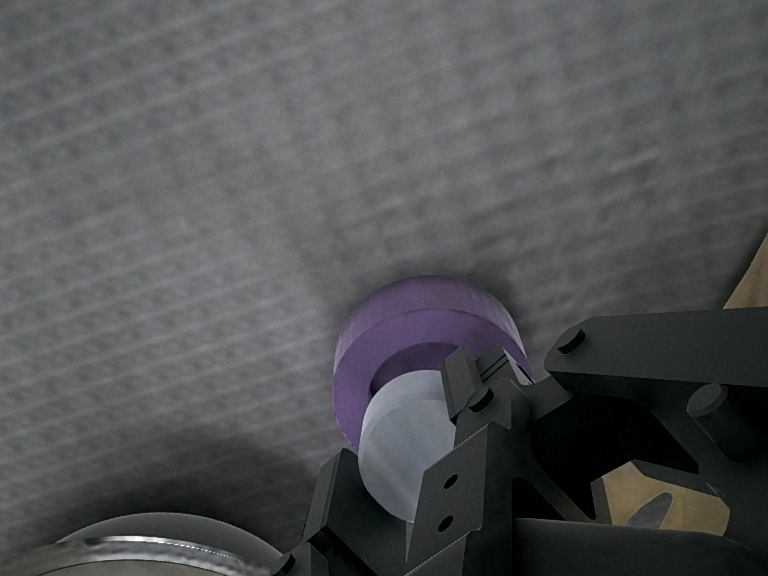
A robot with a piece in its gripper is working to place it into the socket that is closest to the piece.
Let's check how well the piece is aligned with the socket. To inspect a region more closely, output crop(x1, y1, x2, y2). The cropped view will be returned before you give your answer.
crop(300, 220, 590, 510)
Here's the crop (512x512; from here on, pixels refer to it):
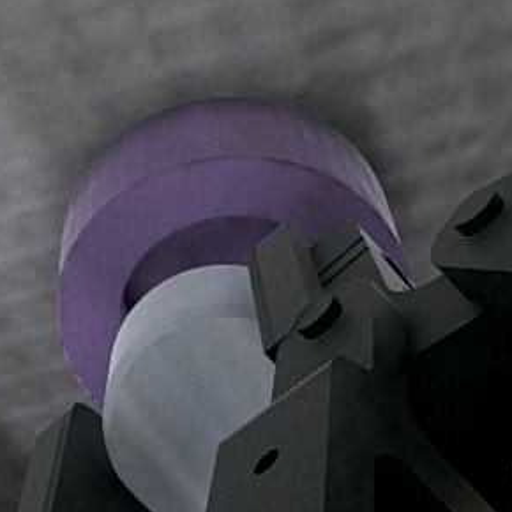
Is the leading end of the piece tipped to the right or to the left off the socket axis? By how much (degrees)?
0.8° right
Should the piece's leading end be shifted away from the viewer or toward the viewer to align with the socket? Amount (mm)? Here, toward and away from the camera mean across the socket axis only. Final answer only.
6.2 mm away
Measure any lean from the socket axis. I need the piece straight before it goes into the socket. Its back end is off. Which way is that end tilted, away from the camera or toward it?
Toward the camera.
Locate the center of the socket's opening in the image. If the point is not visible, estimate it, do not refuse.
[234, 314]
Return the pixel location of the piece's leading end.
[225, 375]
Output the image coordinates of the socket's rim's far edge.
[243, 406]
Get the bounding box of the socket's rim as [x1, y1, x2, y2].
[120, 216, 348, 406]
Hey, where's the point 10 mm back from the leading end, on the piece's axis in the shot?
[227, 405]
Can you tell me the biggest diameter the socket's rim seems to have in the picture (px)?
229
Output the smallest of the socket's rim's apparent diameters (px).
190
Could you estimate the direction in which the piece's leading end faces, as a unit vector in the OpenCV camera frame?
[0.04, -0.20, 0.98]
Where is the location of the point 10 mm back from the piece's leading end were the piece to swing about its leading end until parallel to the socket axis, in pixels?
[230, 422]
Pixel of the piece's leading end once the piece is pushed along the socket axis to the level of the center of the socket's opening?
[217, 281]
